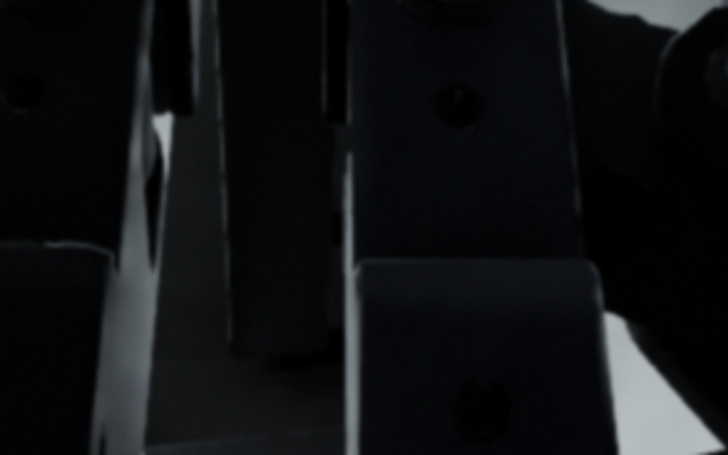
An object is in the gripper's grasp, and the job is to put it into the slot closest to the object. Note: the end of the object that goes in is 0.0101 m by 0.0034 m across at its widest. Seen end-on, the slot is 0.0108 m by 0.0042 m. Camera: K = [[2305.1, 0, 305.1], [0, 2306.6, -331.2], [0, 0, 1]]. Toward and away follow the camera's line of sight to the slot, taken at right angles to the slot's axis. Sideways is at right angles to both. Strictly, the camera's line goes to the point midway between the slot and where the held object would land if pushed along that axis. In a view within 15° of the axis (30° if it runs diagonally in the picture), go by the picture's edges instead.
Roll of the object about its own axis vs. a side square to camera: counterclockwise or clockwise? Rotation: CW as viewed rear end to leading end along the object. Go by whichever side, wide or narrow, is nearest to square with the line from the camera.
counterclockwise
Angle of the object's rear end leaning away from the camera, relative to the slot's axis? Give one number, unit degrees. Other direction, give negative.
-6
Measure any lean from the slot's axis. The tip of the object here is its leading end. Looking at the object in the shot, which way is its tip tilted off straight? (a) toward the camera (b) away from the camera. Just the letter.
b
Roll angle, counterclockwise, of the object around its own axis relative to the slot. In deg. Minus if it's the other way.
+8
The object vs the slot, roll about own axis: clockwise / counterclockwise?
counterclockwise
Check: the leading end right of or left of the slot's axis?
left
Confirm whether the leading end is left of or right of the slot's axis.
left
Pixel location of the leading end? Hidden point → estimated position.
[278, 350]
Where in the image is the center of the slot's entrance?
[317, 348]
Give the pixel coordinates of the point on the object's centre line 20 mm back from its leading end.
[278, 236]
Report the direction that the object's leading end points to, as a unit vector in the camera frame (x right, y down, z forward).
[0.00, 0.75, 0.67]
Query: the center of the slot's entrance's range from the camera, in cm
24.6 cm
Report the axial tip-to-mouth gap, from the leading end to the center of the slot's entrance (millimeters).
1.6
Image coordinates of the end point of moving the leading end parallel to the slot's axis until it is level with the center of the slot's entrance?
[282, 358]
